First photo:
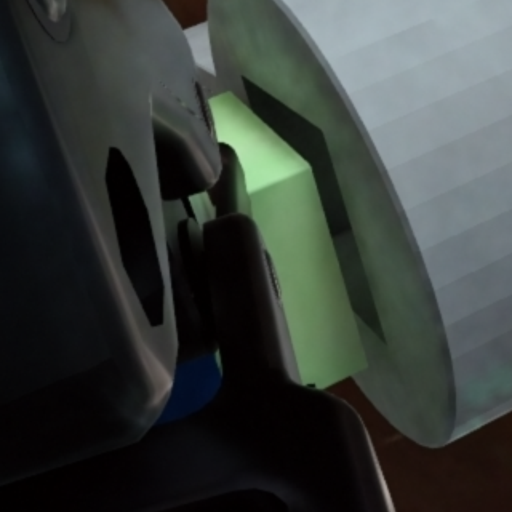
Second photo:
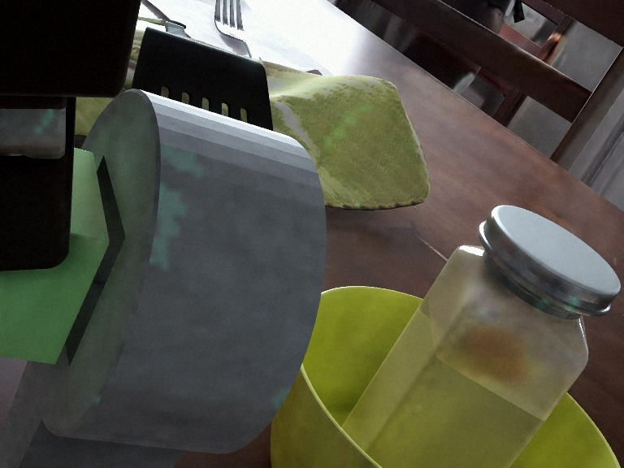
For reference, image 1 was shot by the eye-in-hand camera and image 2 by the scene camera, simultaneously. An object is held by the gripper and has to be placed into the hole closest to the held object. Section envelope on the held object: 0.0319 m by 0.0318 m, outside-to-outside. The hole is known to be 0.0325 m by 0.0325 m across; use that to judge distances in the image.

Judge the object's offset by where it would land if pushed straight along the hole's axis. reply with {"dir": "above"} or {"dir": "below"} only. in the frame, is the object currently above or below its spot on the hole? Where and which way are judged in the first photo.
{"dir": "below"}
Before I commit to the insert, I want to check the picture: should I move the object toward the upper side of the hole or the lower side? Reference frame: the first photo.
Move it toward the upper side in the picture.
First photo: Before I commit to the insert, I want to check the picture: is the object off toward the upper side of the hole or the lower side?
It's off toward the lower side in the picture.
